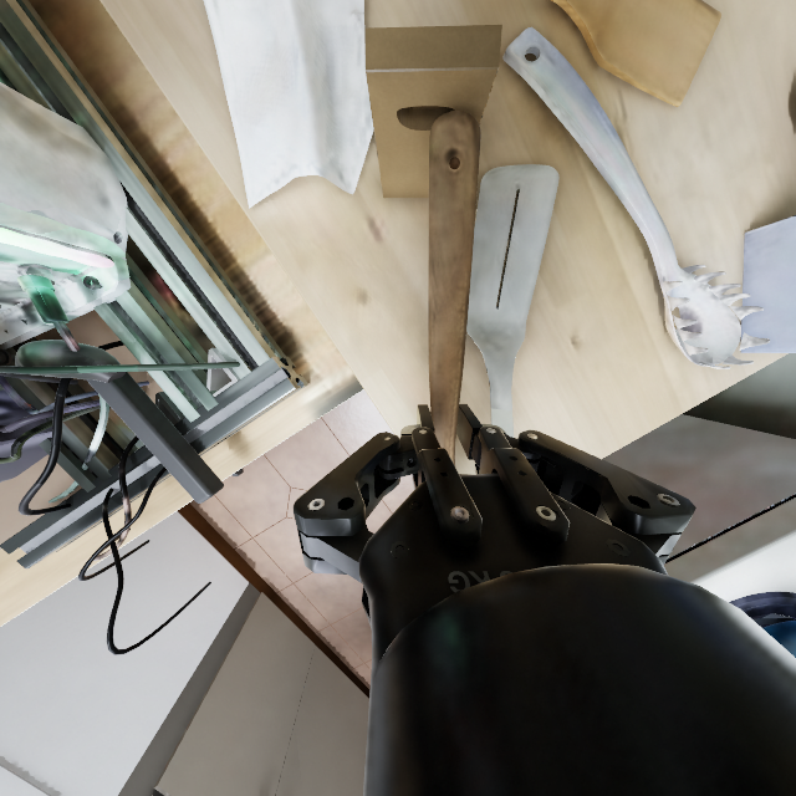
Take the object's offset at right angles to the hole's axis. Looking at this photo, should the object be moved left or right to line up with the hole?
It should be moved left.
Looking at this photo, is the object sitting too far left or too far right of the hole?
It's sitting too far right.
